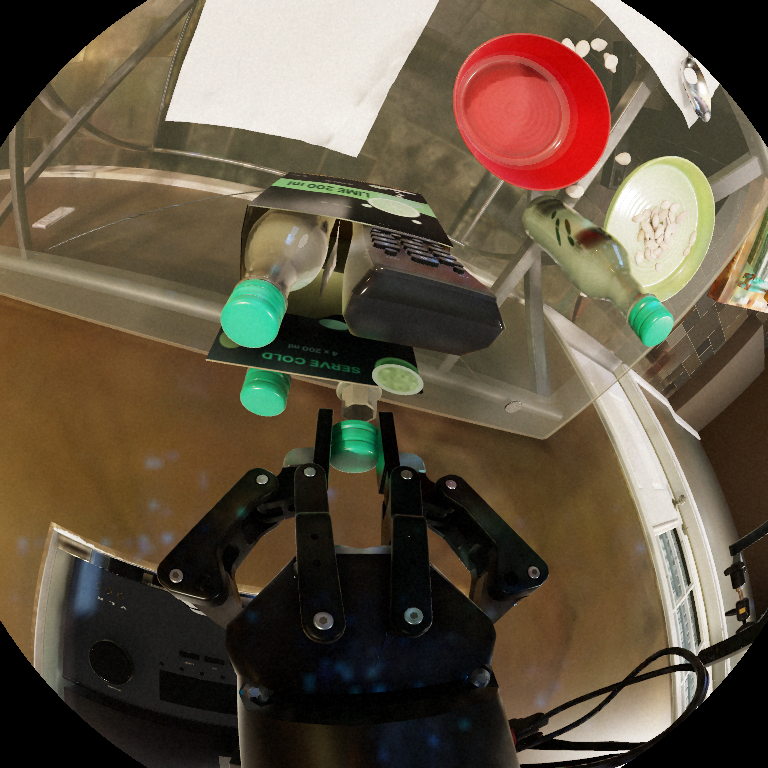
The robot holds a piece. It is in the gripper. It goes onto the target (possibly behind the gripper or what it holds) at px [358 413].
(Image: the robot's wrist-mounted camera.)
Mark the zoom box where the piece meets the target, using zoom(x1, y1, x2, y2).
zoom(280, 360, 400, 480)
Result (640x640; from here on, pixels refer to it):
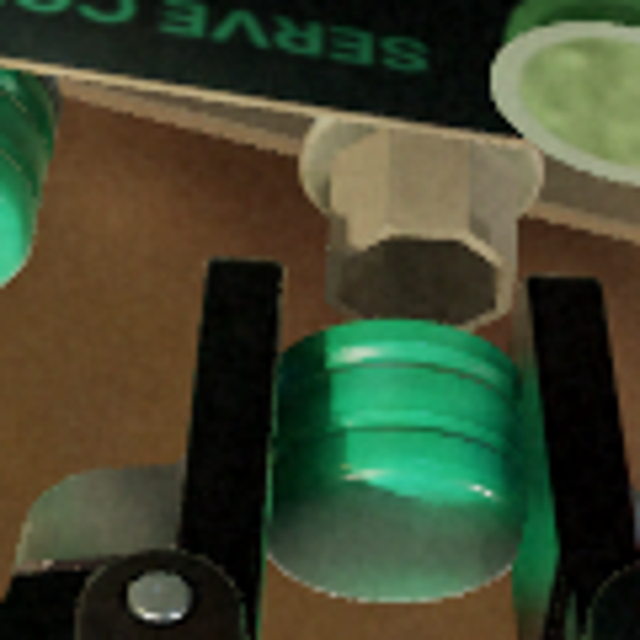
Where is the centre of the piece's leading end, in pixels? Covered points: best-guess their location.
[393, 394]
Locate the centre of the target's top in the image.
[419, 286]
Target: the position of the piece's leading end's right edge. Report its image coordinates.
[526, 394]
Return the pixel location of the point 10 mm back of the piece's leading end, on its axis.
[393, 484]
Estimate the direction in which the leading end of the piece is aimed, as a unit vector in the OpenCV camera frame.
[-0.06, -0.73, 0.68]
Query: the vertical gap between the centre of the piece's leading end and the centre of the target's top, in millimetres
13.6
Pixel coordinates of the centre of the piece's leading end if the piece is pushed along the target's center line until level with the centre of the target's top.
[396, 279]
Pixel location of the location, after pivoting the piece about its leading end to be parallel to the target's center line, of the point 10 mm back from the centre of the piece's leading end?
[391, 486]
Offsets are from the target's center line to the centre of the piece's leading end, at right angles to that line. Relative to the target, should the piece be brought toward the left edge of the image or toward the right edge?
It should be brought toward the right edge.
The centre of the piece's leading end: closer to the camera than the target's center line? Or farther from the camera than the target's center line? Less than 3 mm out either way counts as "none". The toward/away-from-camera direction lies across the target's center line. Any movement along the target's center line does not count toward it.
none
